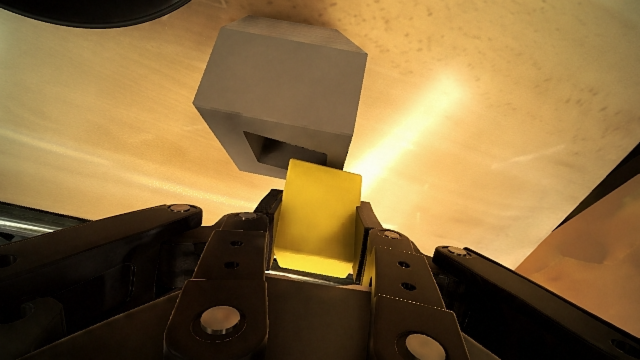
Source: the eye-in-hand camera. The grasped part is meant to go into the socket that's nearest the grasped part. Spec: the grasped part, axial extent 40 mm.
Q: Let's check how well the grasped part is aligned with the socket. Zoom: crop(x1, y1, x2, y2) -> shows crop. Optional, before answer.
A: crop(140, 80, 420, 360)
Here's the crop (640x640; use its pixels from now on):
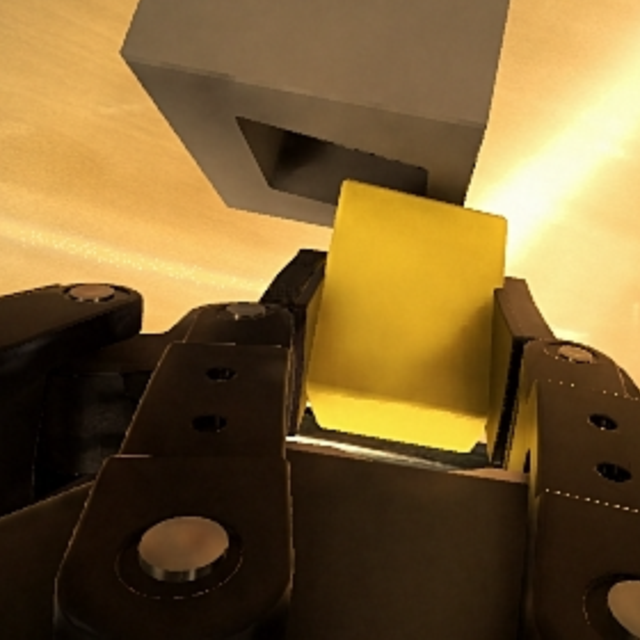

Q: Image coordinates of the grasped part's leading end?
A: (422, 234)

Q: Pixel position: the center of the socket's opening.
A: (340, 179)

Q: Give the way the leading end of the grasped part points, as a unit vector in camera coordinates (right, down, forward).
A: [0.13, -0.88, 0.45]

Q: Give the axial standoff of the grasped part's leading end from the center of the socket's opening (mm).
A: 4.6 mm

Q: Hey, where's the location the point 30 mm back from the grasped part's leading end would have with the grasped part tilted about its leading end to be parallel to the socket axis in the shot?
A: (393, 376)

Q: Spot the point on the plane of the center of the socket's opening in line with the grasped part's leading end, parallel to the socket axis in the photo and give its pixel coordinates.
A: (426, 214)

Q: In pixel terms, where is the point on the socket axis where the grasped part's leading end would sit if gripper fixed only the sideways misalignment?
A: (335, 200)

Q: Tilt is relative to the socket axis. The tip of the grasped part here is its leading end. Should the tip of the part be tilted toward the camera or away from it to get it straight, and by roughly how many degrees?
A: Toward the camera, 9.8°

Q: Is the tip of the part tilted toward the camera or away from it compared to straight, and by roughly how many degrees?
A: Away from the camera, 9.8°

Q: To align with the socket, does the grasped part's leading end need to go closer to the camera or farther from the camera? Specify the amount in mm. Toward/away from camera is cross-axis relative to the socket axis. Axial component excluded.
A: closer, 9.2 mm

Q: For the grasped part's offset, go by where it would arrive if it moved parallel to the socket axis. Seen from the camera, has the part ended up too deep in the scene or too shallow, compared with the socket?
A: Too deep

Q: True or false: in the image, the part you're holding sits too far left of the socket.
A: False

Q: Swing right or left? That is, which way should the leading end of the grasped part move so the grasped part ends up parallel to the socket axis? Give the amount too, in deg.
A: right, 2.8°

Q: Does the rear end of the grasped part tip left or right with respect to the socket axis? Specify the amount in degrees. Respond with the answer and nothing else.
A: right, 2.8°
